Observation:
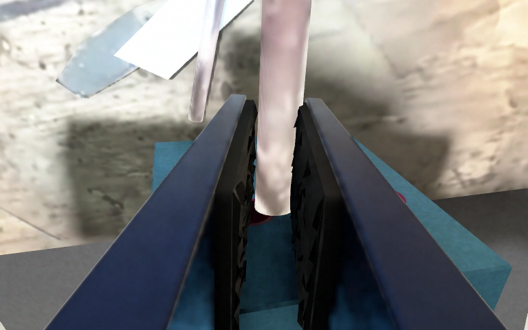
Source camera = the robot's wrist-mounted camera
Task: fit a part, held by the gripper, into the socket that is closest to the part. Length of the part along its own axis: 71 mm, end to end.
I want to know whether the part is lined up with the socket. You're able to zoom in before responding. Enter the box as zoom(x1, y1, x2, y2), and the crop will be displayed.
zoom(160, 70, 400, 310)
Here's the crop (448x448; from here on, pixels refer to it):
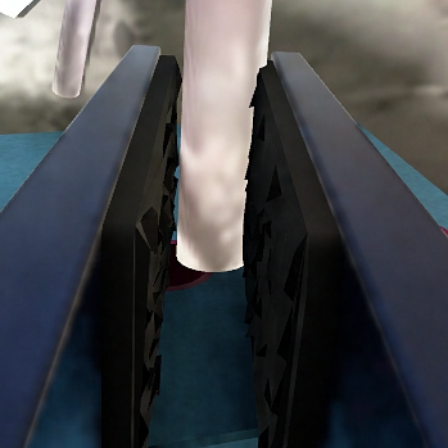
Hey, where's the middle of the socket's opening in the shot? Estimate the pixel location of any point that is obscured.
[167, 264]
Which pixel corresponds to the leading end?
[213, 255]
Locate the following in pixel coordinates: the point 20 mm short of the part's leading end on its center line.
[222, 116]
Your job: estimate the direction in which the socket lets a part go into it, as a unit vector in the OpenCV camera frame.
[-0.03, 0.90, 0.44]
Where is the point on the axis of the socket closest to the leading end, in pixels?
[167, 250]
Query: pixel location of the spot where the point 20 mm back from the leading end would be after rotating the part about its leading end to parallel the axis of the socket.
[221, 120]
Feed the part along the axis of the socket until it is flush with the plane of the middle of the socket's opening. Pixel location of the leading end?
[212, 270]
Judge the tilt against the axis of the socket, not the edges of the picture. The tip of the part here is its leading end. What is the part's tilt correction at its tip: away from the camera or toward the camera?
The tip needs 4.3° away from the camera.
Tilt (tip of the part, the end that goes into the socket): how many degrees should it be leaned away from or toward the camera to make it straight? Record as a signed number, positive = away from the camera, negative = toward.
4.3°
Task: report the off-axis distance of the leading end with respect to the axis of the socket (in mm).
6.4
